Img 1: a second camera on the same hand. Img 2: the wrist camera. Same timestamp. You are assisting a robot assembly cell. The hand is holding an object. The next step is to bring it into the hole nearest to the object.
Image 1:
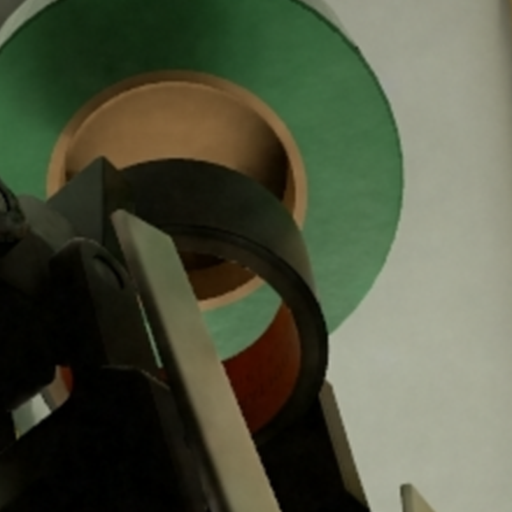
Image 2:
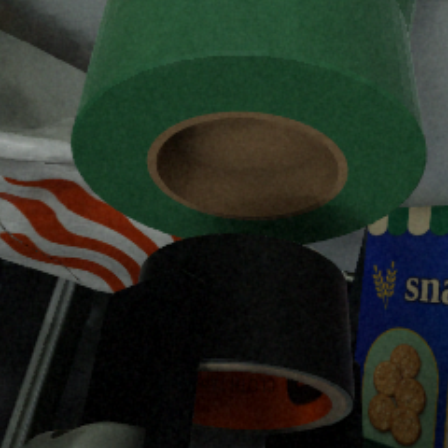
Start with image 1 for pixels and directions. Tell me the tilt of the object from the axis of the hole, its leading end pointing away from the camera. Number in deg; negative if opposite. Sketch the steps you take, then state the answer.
Leading end at (177, 278)
10 mm back along its center line: (178, 308)
If it were straight, that would be at (178, 304)
The difference has a component of 3.9 px away from the camera
At about 5.36 px/mm, that's 3.9 / 5.36 = 0.7 mm
Its rear end leans asin(0.7 / 10) = 4° that way, so its leading end points towards the camera
Answer: -4

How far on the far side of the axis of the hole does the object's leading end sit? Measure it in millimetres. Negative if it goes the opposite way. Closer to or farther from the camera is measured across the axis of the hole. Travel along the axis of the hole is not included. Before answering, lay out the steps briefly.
Image 1: leading end at (177, 278), hole at (177, 197)
Image 2: leading end at (242, 285), hole at (247, 173)
Let g be the gap along the axis, d the offset away from image 1's camera, and s the offset to the right in image 1
s ≈ -0.4 mm
In image 1 it looks 14.2 mm out along the axis: 0.36 g + 0.93 d = 14.2
In image 2 it looks 25.2 mm out along the axis: 0.85 g - 0.53 d + 0.02 s = 25.2
Solving: g = 31.6 mm, d = 3.1 mm
Answer: 3.1

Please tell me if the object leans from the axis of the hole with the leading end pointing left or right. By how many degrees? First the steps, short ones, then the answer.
Leading end at (177, 278)
10 mm back along its center line: (178, 308)
If it were straight, that would be at (178, 304)
The difference has a component of 0.1 px right
At about 6.0 px/mm, that's 0.1 / 6.0 = 0.0 mm
Its rear end leans asin(0.0 / 10) = 0° that way
Answer: 0 degrees

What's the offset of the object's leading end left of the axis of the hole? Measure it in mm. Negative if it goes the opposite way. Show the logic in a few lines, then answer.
Leading end at (177, 278), hole at (177, 197)
Gap along the axis ≈ 31.7 mm
Pushed straight in, it lands at (175, 210)
Its miss has a component of 1.8 px left
Scale that way ≈ 5.01 px/mm
Offset = 1.8 / 5.01 = 0.4 mm
Answer: 0.4

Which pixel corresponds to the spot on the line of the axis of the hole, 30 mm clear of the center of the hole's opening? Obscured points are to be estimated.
(179, 259)

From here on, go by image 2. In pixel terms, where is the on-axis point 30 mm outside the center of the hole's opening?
(241, 283)

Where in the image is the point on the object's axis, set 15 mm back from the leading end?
(239, 351)

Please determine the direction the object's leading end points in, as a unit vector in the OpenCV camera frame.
[0.05, -0.76, 0.65]

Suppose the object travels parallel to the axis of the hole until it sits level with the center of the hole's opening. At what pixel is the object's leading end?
(248, 166)
